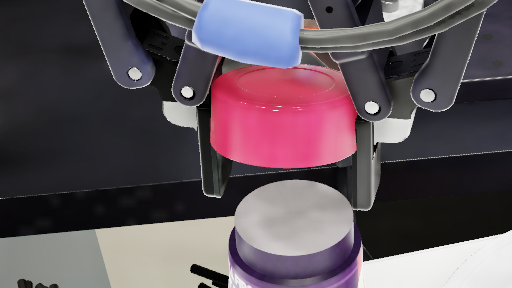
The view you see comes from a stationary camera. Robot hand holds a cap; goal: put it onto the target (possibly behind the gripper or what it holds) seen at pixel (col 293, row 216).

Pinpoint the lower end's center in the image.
(285, 141)

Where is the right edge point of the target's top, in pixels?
(353, 213)

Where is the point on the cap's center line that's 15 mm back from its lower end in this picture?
(285, 99)

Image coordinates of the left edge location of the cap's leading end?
(210, 141)

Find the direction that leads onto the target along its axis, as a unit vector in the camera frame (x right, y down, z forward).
[0.05, 0.80, 0.59]

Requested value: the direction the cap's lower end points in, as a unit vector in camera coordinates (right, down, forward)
[0.00, 0.94, 0.34]

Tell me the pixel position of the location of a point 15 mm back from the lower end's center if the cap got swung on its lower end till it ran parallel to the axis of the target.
(283, 105)

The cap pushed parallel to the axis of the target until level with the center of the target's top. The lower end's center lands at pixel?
(288, 219)

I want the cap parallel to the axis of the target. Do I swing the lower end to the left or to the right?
Right

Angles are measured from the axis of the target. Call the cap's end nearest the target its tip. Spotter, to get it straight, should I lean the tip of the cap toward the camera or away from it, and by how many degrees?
Away from the camera, 16°

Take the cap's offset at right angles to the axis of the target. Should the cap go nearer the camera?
No

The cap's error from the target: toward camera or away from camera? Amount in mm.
Toward camera, 1.4 mm.
